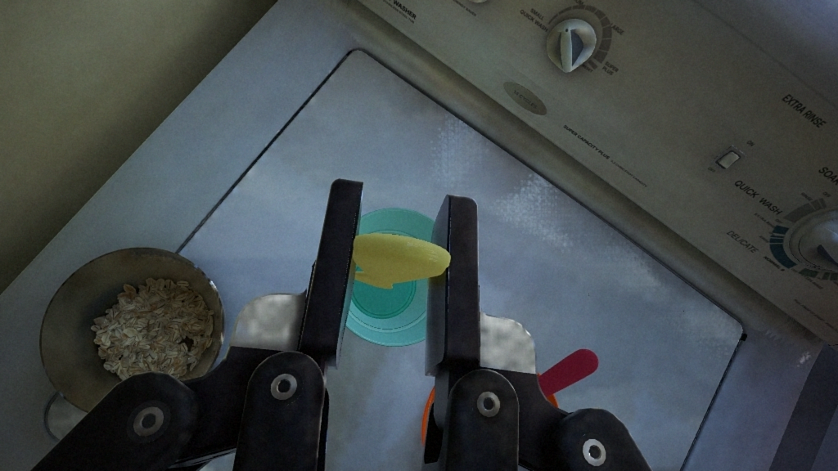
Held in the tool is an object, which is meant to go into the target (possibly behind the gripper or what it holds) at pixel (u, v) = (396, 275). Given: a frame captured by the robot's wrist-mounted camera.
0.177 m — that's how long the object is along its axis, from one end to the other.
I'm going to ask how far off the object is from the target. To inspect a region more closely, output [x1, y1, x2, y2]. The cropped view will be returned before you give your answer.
[240, 80, 580, 420]
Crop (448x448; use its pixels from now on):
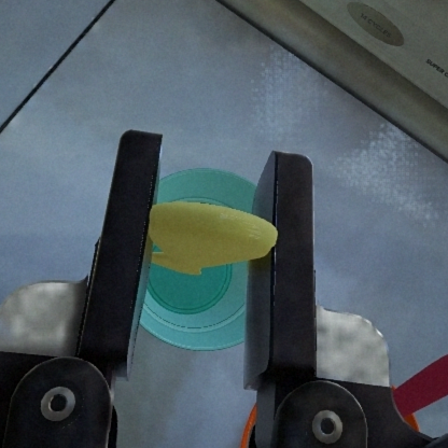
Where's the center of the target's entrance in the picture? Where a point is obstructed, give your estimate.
[206, 257]
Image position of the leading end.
[187, 272]
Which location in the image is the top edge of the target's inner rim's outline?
[206, 171]
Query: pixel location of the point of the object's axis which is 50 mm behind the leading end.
[193, 267]
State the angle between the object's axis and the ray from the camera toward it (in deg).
3°
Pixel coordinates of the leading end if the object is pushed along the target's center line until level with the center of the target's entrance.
[186, 273]
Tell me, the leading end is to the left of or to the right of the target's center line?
left
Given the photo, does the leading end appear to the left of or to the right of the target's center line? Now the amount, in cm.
left, 0.91 cm
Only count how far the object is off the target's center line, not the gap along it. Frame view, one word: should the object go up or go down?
up
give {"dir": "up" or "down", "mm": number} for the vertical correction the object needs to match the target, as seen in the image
{"dir": "up", "mm": 7.6}
